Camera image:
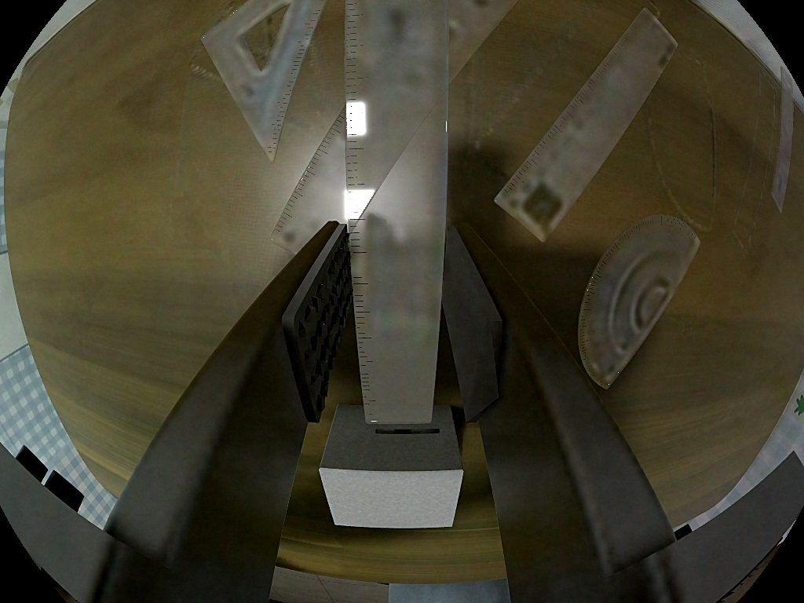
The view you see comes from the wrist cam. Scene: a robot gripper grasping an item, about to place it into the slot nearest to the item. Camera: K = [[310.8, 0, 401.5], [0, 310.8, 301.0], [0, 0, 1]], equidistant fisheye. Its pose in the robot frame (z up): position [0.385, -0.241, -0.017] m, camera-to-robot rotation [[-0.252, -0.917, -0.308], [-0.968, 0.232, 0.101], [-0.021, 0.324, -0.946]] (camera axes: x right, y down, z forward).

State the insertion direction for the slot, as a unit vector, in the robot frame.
[-0.97, 0.25, 0.00]
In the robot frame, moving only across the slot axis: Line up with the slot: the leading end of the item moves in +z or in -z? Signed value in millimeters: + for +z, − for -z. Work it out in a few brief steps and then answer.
Move right ≈ 4.2 mm, along [-0.25, -0.97, -0.02]
Move away from the camera ≈ 5.5 mm, along [0.01, 0.02, -1.00]
z: 4.2 × -0.02 + 5.5 × -1.0 = -5.6 mm
=> -5.6
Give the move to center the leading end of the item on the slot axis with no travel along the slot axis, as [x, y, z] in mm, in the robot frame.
[-1.0, -4.0, -5.6]
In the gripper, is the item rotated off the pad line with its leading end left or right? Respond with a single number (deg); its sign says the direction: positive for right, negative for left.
1
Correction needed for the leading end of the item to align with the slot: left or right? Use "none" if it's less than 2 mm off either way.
Right
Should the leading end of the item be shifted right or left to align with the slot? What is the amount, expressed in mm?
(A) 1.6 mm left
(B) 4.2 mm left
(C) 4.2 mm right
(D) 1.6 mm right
C
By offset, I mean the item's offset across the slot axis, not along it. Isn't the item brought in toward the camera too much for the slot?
Yes
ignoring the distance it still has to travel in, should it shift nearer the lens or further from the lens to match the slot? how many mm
further from the lens, 5.5 mm
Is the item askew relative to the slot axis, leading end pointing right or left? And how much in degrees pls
0 degrees
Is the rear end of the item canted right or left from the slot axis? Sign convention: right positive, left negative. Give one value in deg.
0
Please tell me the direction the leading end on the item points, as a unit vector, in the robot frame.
[-0.96, 0.25, -0.15]
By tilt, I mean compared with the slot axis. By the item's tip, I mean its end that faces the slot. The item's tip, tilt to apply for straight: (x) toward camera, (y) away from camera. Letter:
x
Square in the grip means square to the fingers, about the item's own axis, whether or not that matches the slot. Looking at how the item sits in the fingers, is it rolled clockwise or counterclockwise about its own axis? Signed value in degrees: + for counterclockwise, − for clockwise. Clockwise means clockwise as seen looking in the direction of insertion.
-1
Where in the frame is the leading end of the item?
(398, 423)
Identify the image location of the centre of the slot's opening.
(407, 431)
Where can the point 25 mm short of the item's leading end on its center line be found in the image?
(397, 380)
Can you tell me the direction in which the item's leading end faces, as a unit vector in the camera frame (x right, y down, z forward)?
[0.00, 0.89, 0.46]
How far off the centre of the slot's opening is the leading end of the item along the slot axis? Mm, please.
9.8 mm
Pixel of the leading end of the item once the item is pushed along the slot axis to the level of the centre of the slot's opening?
(398, 439)
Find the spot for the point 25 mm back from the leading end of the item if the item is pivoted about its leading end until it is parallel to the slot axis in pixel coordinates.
(397, 374)
